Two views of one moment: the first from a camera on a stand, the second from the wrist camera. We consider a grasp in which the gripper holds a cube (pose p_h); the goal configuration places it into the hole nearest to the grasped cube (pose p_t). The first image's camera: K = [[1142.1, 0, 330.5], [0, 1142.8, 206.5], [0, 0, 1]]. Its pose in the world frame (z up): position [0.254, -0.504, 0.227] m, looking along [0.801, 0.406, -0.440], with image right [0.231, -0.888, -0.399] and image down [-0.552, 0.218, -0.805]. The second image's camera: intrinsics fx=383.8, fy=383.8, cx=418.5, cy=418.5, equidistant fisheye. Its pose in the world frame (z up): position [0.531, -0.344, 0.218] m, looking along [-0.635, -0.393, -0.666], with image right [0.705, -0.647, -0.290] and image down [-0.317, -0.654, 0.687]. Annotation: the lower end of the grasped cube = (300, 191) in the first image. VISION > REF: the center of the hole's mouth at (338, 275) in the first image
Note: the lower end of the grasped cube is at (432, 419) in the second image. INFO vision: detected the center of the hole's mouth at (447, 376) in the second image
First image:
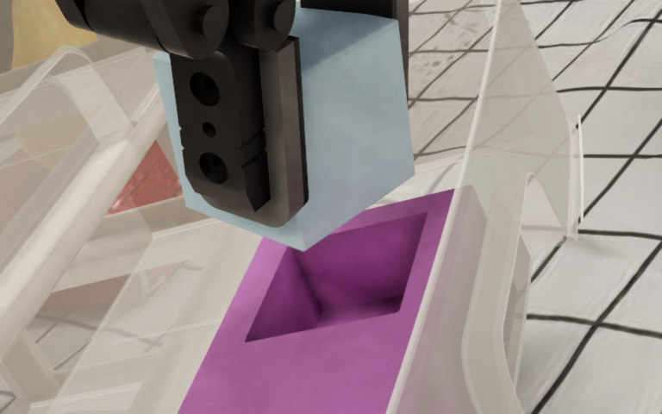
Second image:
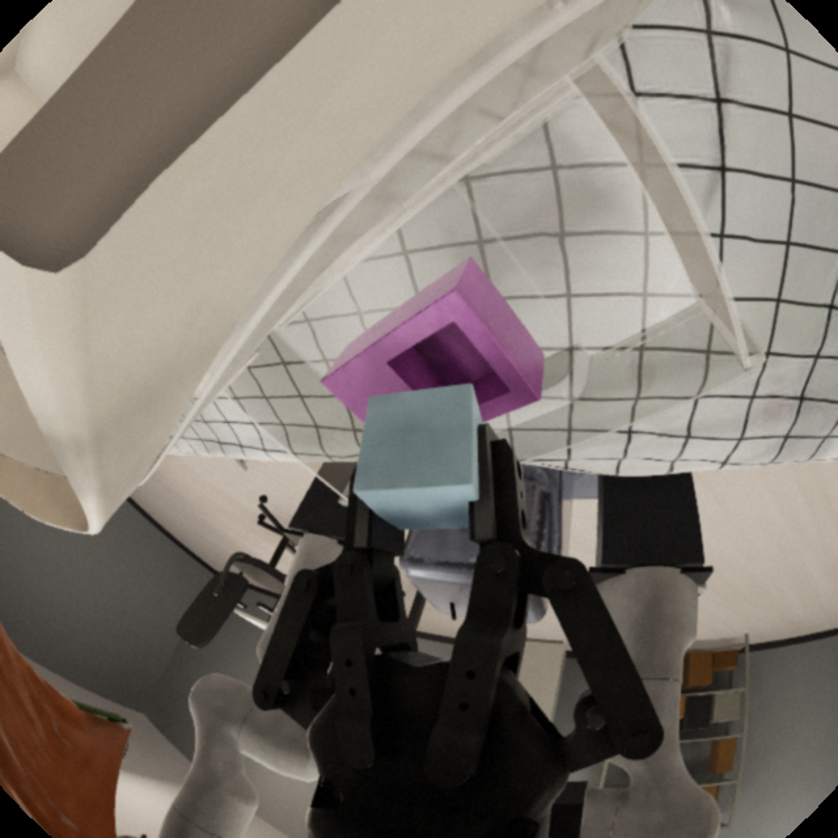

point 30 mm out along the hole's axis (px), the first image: (282, 163)
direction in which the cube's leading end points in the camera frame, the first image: [0.13, 0.86, 0.49]
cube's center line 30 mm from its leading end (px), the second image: (427, 497)
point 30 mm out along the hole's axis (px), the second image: (426, 429)
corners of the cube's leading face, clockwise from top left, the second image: (368, 395), (472, 382), (487, 440), (401, 448)
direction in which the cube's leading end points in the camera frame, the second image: [0.07, -0.82, 0.57]
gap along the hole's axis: 23 mm
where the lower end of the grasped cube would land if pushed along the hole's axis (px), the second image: (447, 379)
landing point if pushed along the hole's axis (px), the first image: (343, 276)
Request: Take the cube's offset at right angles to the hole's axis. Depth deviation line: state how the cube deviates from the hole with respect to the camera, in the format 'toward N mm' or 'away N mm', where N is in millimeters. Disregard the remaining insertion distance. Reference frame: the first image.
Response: toward 1 mm
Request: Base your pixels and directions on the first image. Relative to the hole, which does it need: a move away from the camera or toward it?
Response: away
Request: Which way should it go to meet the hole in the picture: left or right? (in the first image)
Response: Left
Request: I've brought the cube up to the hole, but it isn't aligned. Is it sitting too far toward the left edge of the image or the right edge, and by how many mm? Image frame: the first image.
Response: The right edge, 1 mm
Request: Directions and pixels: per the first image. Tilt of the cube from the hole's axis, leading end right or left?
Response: left
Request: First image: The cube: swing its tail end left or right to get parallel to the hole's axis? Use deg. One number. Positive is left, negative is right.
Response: +15
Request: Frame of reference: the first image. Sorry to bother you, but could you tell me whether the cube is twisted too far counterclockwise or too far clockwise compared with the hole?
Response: Clockwise
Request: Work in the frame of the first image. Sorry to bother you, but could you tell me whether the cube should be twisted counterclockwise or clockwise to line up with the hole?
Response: Counterclockwise
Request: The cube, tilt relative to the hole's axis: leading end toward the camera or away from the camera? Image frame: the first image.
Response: away
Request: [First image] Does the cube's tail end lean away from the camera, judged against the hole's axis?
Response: no
